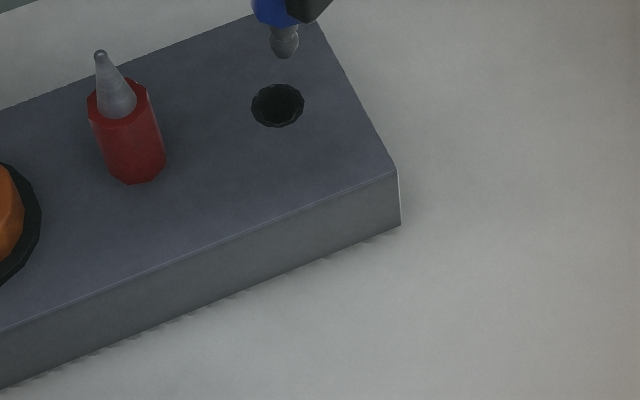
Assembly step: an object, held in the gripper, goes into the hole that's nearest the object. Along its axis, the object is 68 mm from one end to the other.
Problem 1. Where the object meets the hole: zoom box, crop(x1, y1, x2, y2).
crop(200, 0, 390, 190)
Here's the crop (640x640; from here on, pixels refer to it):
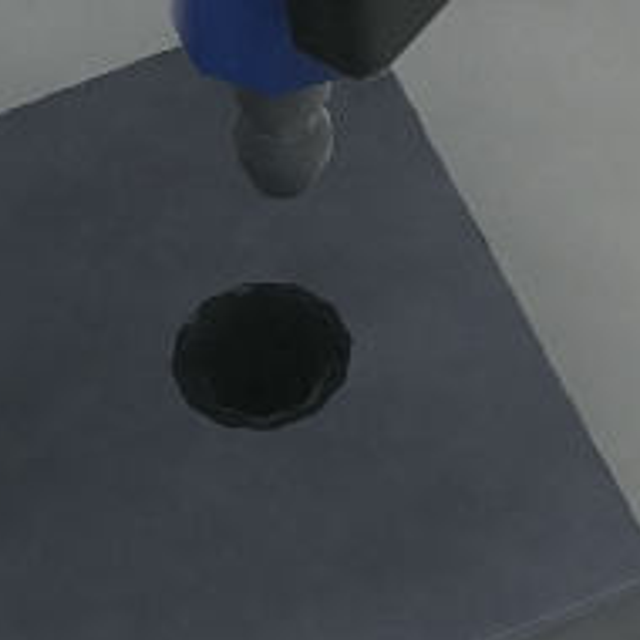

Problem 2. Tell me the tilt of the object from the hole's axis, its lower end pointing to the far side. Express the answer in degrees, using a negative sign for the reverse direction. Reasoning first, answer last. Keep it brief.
If it were straight, the object would be seen about 38° from end-on
It's seen about 44° from end-on
Its back end leans 44 - 38 = 6° to the far side, so its lower end points to the near side
=> -6

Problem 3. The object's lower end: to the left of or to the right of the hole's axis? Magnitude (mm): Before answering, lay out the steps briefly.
Lower end at (283, 180), hole at (261, 355)
Gap along the axis ≈ 18.0 mm
Pushed straight in, it lands at (306, 309)
Its miss has a component of 52.4 px right
Scale that way ≈ 11.86 px/mm
Offset = 52.4 / 11.86 = 4.4 mm
=> Right, 4.4 mm

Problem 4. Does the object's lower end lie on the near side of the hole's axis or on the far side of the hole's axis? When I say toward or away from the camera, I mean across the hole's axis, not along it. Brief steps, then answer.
Lower end at (283, 180), hole at (261, 355)
Gap along the axis ≈ 18.0 mm
Pushed straight in, it lands at (306, 309)
Its miss has a component of 37.7 px to the far side
Scale that way ≈ 9.62 px/mm
Offset = 37.7 / 9.62 = 3.9 mm
=> Far side

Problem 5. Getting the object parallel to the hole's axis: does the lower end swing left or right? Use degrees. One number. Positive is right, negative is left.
6

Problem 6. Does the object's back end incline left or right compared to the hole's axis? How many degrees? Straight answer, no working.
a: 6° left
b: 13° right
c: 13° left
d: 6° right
d
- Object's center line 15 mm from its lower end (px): (279, 48)
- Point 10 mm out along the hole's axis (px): (247, 285)
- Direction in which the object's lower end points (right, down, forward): [0.00, 0.62, 0.79]
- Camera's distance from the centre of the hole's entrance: 41.6 cm
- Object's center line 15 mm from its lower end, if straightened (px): (262, 64)
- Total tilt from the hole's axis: 8°
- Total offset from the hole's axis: 5.9 mm
